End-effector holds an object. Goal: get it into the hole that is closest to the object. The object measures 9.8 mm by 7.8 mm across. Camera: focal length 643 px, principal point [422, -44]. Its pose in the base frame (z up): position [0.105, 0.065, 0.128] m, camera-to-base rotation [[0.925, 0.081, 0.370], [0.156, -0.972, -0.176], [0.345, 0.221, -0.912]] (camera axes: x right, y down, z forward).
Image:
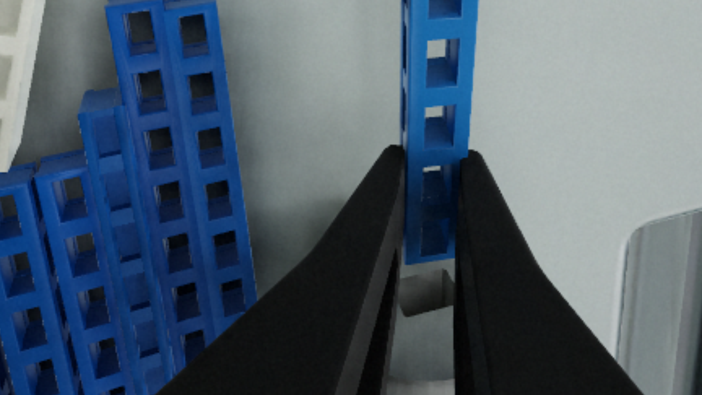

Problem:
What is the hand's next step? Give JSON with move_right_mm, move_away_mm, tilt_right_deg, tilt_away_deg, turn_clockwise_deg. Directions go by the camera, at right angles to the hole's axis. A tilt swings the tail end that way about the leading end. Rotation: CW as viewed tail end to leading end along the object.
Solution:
{"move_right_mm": -0.3, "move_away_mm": 3.0, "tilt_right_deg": 0, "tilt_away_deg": 13, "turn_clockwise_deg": -9}
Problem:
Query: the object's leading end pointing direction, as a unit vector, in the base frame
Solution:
[0.21, -0.95, -0.21]
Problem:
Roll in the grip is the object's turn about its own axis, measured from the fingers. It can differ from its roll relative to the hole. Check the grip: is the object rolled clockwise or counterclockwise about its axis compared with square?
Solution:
counterclockwise
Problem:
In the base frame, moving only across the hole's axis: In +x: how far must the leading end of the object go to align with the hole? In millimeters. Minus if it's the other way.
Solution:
+0.8
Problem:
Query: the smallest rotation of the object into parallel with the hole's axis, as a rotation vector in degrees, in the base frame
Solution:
[-12, -2, -4]
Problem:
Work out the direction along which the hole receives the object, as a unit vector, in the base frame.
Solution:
[0.14, -0.99, 0.00]
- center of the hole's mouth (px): [426, 291]
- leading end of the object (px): [429, 243]
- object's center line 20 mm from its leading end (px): [432, 156]
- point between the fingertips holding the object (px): [432, 176]
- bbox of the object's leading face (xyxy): [398, 222, 461, 266]
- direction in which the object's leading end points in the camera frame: [-0.02, 0.90, 0.44]
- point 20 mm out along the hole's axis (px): [428, 194]
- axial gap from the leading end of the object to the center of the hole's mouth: 12.4 mm
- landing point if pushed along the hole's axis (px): [427, 303]
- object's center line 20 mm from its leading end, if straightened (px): [431, 139]
